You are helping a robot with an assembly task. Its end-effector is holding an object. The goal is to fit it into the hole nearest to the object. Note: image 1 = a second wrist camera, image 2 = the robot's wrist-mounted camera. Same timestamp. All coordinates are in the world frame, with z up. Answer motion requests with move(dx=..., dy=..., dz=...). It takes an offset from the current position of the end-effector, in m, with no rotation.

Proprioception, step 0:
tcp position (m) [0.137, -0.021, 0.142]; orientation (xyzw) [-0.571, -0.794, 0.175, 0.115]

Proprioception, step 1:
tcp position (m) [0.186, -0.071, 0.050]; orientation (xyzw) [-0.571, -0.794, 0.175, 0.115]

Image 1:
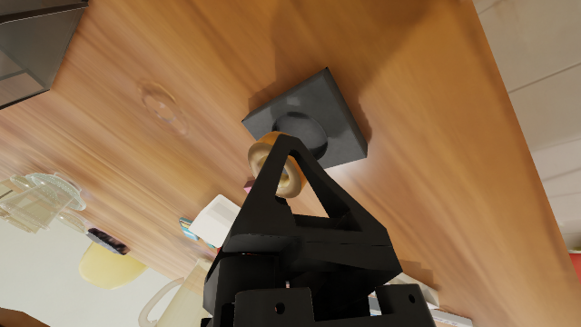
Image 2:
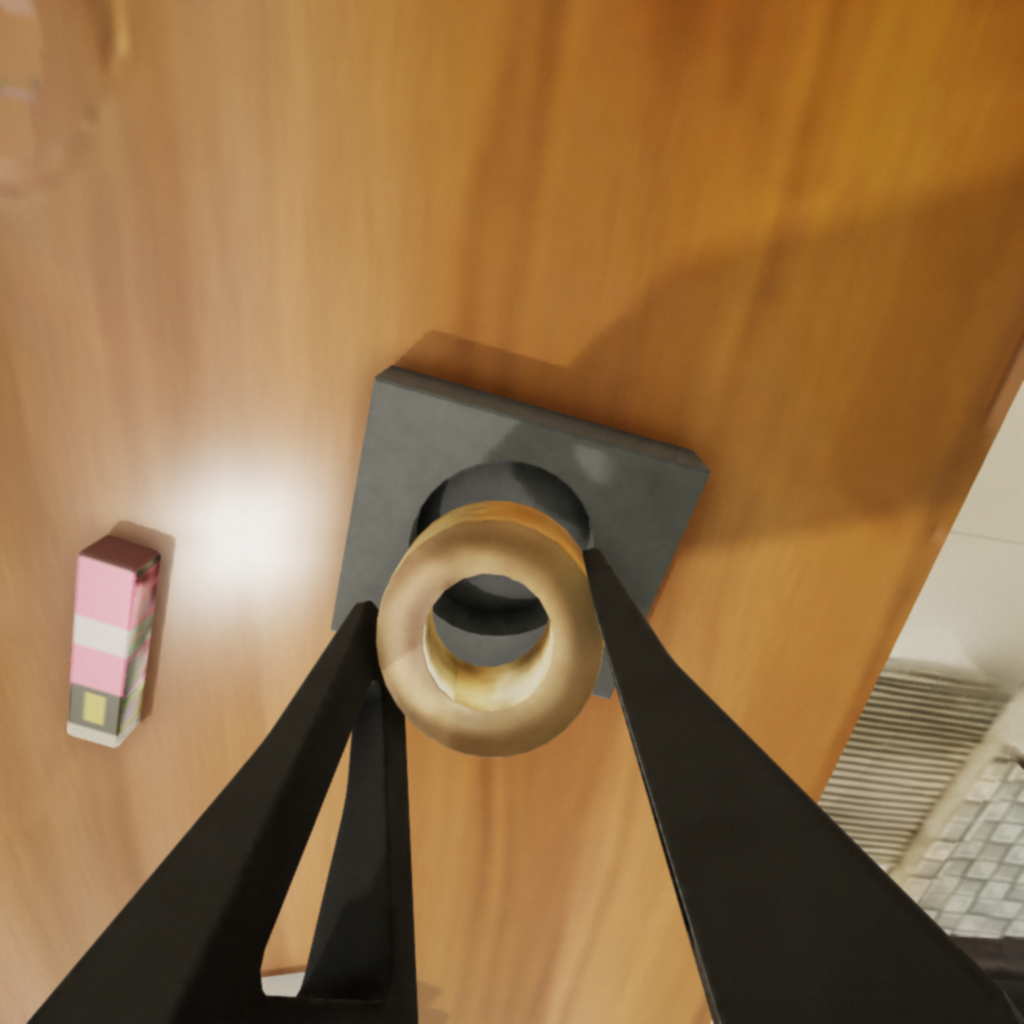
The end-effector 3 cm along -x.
move(dx=-0.030, dy=0.000, dz=0.000)
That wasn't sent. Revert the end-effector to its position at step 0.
move(dx=-0.049, dy=0.050, dz=0.092)
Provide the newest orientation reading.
[-0.571, -0.794, 0.175, 0.115]
